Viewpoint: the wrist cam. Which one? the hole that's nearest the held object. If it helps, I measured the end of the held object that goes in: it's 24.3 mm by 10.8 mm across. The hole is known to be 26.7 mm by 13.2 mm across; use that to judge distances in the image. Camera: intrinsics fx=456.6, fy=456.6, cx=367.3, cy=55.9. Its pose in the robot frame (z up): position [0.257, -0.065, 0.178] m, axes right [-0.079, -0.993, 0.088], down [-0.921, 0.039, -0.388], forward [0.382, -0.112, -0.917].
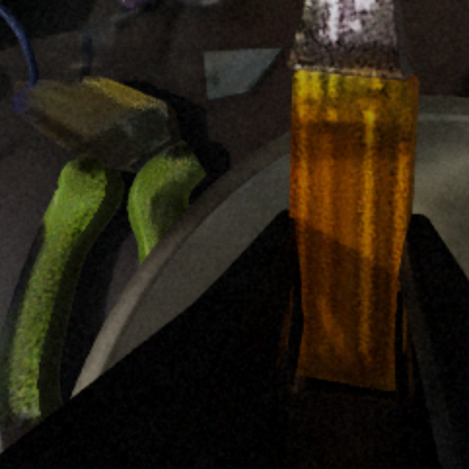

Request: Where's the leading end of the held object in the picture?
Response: [344, 365]
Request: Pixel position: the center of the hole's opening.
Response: [362, 371]
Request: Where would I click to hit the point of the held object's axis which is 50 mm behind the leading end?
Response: [361, 137]
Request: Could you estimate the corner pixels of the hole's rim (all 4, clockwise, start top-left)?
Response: [308, 345], [420, 356], [424, 402], [297, 388]
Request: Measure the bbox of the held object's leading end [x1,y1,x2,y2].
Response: [285, 336, 399, 398]
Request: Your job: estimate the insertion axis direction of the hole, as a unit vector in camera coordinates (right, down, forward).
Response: [-0.07, 1.00, 0.07]
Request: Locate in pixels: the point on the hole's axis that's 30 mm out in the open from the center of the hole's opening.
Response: [372, 241]
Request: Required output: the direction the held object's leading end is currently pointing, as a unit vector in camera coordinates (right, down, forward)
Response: [-0.08, 0.99, 0.11]
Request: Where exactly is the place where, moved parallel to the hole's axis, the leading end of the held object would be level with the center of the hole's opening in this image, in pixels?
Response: [342, 386]
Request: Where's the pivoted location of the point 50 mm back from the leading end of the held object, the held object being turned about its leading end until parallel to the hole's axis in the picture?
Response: [360, 134]
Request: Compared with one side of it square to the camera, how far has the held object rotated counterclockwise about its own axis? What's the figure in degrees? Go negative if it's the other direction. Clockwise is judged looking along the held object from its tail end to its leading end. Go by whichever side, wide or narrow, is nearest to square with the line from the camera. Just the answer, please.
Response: -11
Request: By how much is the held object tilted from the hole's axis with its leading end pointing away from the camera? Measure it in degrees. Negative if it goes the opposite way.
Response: 3
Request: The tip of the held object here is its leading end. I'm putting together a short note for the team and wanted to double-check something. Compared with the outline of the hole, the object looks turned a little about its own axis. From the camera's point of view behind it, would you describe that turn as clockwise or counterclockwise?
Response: Clockwise
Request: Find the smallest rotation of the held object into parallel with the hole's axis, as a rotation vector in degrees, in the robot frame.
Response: [0, 3, 0]
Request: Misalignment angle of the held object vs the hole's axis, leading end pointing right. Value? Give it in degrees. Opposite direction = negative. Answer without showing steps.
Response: 0
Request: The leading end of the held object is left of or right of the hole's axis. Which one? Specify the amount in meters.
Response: left, 0.0040 m
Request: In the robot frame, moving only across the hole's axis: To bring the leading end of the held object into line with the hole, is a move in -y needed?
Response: yes
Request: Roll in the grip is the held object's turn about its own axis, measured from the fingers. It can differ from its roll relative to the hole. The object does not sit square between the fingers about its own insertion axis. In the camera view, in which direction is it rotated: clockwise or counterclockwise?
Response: Clockwise
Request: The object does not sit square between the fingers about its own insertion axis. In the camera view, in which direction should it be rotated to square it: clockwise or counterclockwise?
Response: Counterclockwise
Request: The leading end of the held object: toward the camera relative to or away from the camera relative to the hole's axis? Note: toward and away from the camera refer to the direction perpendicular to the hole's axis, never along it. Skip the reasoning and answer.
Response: toward
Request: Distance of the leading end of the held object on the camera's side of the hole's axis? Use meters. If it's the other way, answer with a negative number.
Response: 0.0046
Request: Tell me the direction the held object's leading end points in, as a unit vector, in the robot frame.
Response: [-0.86, 0.10, -0.50]
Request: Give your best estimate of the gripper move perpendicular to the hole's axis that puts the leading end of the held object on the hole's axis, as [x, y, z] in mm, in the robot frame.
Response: [1.4, -4.6, -3.7]
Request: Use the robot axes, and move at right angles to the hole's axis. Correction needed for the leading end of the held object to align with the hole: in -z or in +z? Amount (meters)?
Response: -z, 0.0037 m
